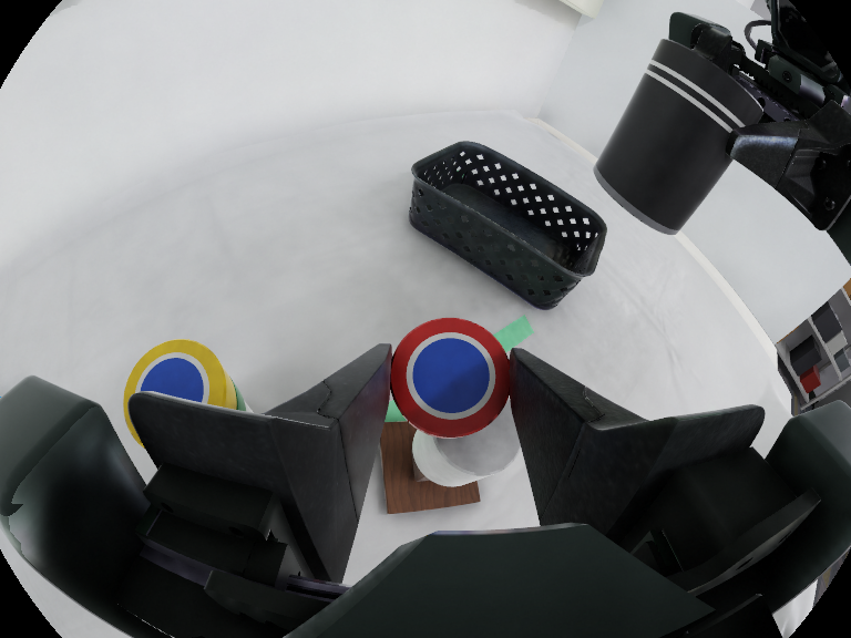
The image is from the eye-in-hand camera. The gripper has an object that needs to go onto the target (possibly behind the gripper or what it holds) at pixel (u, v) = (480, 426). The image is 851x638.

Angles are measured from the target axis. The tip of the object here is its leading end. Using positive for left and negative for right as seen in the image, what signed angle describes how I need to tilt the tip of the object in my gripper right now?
11°

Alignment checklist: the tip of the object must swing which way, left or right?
left

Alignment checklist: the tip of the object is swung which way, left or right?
right

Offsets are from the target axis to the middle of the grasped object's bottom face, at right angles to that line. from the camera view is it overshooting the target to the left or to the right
to the left

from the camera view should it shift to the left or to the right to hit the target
to the right

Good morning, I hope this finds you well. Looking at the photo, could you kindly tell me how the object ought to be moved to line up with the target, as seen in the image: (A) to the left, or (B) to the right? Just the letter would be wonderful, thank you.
B

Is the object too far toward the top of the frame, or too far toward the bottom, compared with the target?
Too far toward the top

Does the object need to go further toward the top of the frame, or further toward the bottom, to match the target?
Further toward the bottom

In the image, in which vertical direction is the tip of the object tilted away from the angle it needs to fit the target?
Up
